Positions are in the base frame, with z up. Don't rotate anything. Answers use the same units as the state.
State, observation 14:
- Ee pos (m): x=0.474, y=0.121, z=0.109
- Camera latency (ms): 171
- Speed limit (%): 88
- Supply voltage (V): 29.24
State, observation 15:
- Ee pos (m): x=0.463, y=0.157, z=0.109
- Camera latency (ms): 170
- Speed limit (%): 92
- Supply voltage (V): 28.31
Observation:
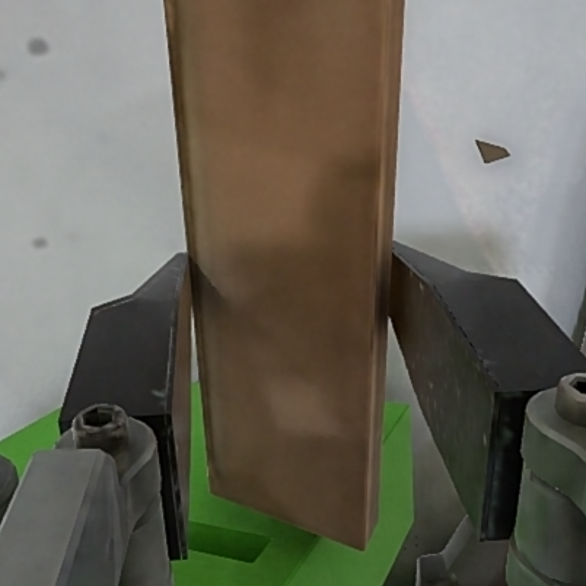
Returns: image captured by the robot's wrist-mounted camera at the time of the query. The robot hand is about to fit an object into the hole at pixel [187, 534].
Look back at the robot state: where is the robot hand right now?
x=0.463, y=0.157, z=0.109
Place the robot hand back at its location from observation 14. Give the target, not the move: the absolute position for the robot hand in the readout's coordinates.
x=0.474, y=0.121, z=0.109
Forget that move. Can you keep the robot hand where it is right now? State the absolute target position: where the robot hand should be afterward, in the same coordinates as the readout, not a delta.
x=0.463, y=0.157, z=0.109
